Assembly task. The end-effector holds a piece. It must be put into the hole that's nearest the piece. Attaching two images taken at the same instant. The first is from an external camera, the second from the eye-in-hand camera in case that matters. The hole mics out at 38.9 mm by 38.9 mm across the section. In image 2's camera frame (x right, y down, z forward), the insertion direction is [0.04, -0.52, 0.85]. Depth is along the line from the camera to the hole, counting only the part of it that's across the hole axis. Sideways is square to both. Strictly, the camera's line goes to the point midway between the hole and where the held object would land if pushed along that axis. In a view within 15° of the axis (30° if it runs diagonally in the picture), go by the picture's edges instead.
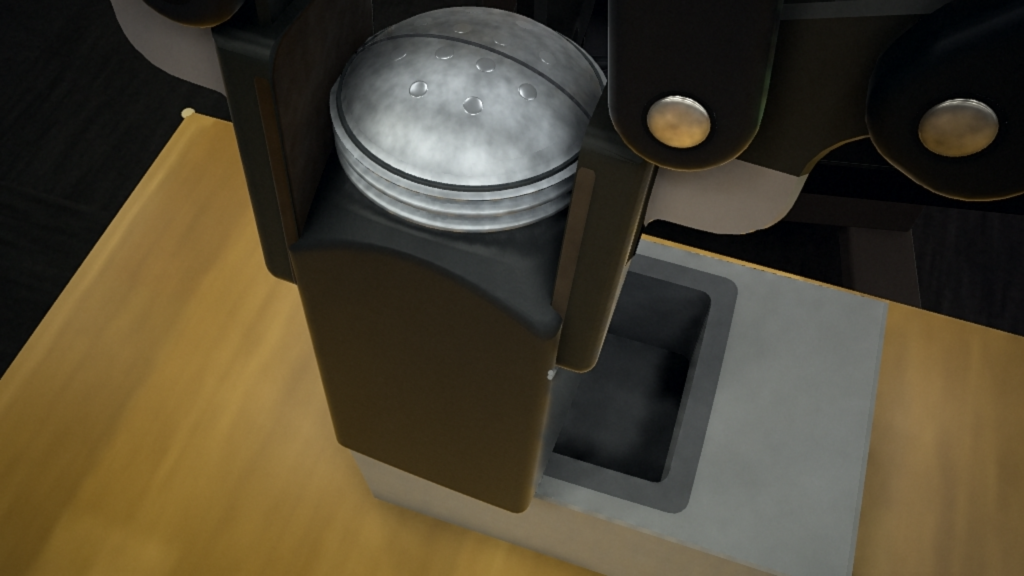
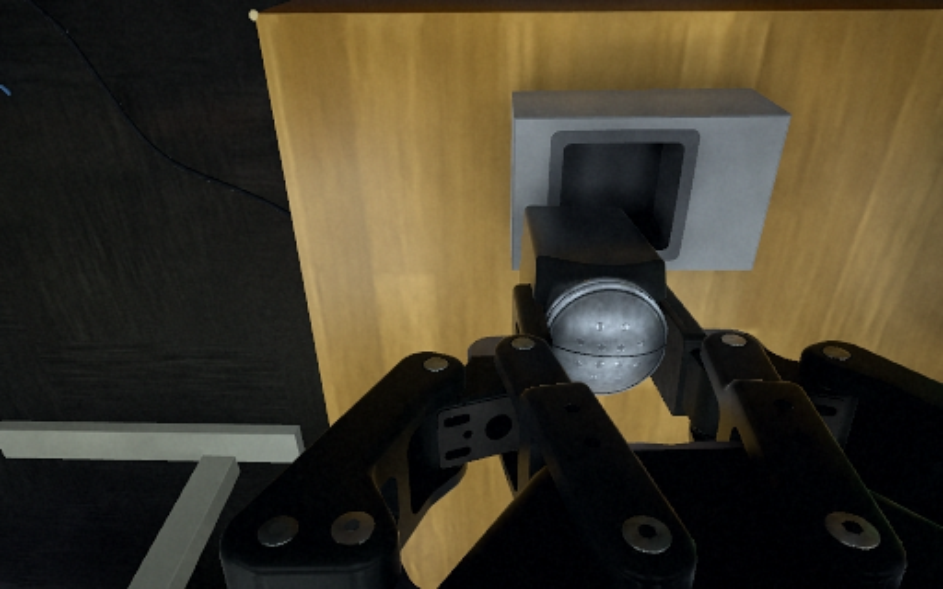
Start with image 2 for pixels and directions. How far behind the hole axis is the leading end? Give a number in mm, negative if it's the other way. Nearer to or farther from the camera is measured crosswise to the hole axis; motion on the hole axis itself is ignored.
10.4

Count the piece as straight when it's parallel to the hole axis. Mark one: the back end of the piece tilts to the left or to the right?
right

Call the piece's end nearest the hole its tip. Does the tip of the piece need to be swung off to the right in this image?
Yes.

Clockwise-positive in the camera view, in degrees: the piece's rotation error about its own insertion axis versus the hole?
3°

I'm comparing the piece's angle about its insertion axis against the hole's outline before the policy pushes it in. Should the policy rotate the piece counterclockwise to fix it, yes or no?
Yes.

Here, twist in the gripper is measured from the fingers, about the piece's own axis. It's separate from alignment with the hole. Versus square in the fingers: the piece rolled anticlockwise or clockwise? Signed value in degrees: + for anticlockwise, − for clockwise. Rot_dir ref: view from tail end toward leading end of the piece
-2

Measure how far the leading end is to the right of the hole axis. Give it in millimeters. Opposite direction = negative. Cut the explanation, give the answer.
-20.8

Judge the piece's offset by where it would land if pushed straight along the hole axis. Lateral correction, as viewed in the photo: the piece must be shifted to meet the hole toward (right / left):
Right

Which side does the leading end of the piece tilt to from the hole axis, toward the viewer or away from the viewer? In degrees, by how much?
away, 6°

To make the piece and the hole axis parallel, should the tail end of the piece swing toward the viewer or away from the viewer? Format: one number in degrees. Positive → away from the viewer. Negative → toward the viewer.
6
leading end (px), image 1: (467, 397)
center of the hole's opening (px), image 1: (585, 353)
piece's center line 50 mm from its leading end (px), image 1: (471, 190)
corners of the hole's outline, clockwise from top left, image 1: (516, 240), (715, 293), (666, 487), (445, 418)
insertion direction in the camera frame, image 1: [0.02, 0.51, 0.86]
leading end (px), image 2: (569, 252)
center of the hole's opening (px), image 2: (618, 199)
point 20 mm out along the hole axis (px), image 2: (629, 224)
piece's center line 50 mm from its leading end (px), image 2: (594, 316)
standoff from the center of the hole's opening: 6.1 mm
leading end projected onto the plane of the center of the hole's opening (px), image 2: (567, 244)
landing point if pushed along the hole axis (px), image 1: (469, 411)

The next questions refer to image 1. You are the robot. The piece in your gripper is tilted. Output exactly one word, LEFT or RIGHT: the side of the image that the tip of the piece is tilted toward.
LEFT
